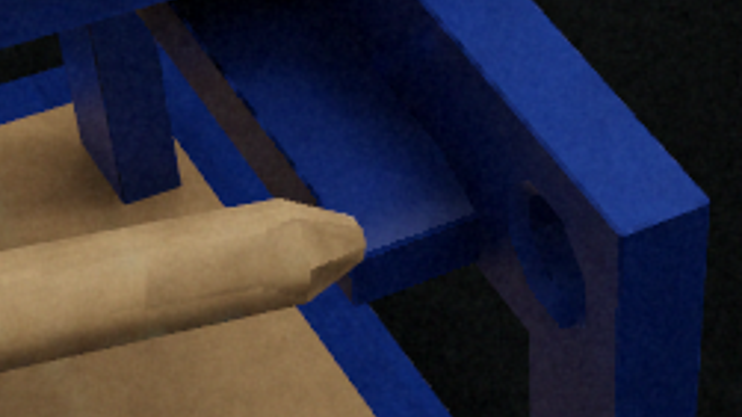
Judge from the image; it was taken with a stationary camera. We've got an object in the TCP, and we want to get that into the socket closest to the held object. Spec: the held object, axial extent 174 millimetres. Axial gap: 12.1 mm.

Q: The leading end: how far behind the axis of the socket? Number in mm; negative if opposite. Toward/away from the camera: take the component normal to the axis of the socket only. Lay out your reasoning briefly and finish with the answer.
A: Leading end at (356,238), socket at (546,255)
Gap along the axis ≈ 12.1 mm
Pushed straight in, it lands at (498,186)
Its miss has a component of 18.2 px away from the viewer
Scale that way ≈ 4.34 px/mm
Offset = 18.2 / 4.34 = 4.2 mm
Answer: 4.2
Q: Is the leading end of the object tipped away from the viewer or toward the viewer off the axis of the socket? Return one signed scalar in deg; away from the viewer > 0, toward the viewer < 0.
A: 10
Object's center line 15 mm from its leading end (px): (166,278)
